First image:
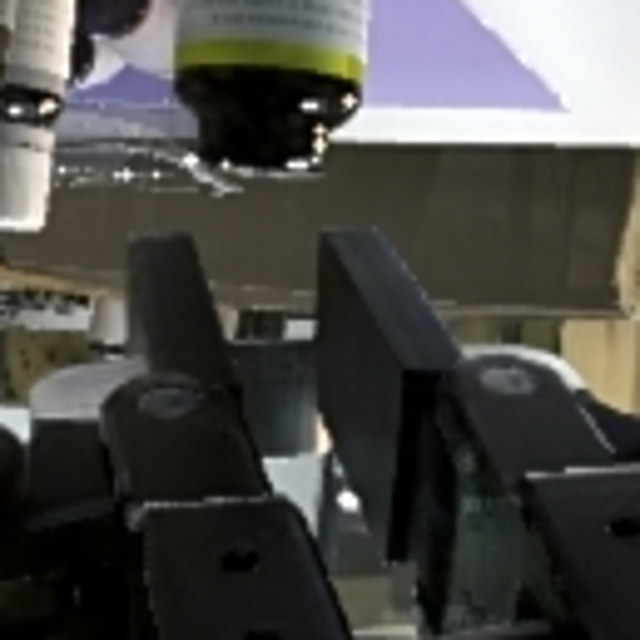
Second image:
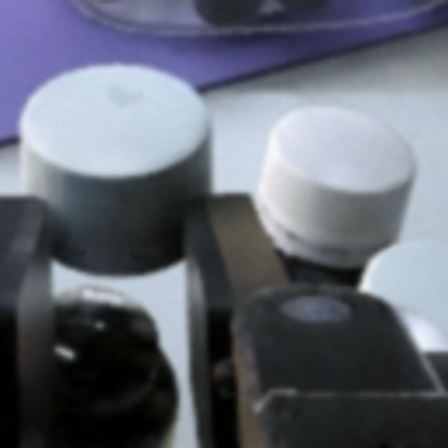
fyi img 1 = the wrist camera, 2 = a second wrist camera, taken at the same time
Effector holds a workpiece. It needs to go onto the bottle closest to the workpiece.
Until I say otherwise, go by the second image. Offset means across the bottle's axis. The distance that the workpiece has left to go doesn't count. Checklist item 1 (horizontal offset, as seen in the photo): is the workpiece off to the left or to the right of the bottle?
Right
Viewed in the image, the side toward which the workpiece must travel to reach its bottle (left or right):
Left
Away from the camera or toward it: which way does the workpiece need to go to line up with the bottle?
away
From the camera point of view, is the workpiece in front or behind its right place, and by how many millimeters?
In front, 1.7 mm
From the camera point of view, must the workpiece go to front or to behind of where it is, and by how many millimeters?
To behind, 1.7 mm
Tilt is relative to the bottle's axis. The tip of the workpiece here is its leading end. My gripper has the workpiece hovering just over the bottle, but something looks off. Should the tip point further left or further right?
Further left.
